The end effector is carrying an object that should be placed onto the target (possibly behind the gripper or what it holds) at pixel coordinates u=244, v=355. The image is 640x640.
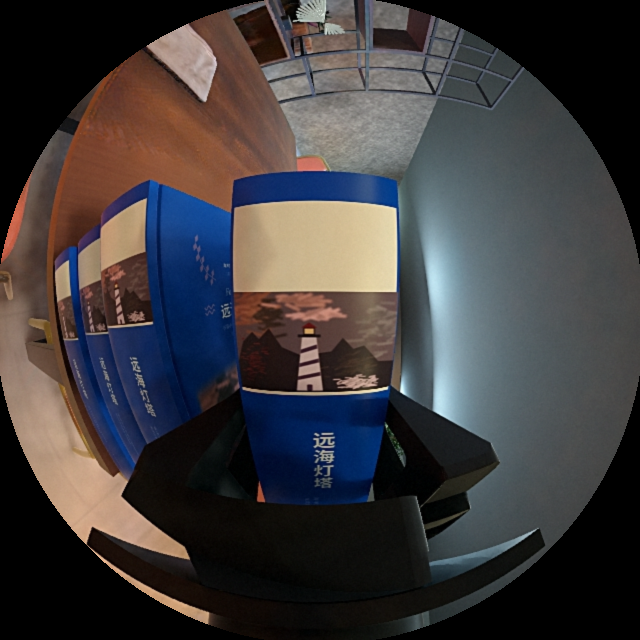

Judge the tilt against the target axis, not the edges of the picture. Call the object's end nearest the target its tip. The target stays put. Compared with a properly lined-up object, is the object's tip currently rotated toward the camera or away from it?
The tip is rotated 10° toward the camera.
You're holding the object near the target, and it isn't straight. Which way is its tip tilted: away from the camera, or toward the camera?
toward
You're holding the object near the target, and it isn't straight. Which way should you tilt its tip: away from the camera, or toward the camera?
away
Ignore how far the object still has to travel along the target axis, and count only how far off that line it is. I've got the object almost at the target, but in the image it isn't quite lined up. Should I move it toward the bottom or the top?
top
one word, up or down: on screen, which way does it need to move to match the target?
up
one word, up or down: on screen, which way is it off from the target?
down
